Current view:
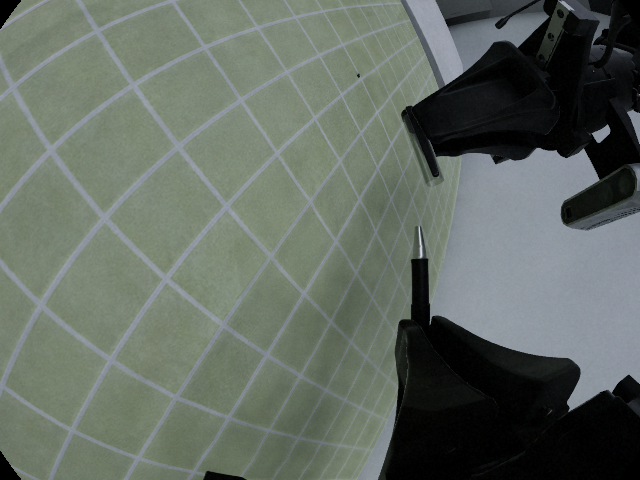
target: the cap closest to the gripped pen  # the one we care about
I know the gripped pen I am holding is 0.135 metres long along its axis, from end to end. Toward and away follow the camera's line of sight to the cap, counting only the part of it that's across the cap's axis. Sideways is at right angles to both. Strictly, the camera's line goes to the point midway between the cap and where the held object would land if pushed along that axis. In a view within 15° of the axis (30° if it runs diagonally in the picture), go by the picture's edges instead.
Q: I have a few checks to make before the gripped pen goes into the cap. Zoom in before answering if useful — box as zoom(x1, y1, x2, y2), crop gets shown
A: zoom(360, 170, 500, 310)
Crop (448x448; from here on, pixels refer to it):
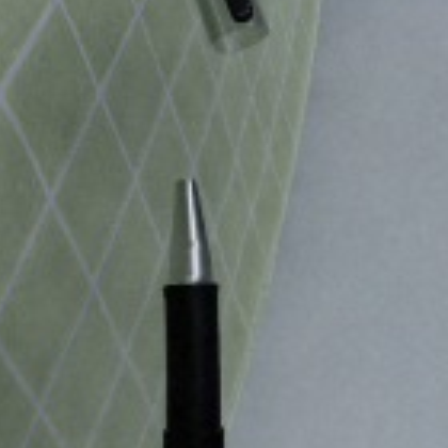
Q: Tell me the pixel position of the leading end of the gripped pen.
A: (185, 180)
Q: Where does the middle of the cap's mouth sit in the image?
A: (240, 39)
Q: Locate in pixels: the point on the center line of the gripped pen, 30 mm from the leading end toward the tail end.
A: (193, 383)
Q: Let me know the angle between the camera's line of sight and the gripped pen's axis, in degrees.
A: 82°
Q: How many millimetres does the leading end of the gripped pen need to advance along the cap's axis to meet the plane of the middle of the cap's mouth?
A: 18.2 mm
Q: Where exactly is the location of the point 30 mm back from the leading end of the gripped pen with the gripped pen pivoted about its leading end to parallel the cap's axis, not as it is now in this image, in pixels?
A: (231, 379)
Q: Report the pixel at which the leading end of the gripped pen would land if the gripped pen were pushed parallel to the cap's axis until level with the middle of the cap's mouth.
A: (153, 67)
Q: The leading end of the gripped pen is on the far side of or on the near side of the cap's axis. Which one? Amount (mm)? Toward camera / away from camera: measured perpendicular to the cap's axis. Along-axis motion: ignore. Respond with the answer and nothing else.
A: Far side, 0.7 mm
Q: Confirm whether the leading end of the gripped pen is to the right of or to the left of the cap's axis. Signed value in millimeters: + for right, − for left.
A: -14.3
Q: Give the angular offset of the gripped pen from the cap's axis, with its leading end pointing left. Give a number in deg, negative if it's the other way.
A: -11
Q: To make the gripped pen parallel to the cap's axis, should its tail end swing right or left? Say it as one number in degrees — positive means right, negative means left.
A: 11
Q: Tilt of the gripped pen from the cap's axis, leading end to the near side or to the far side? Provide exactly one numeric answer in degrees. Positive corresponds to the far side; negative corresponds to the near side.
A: -2
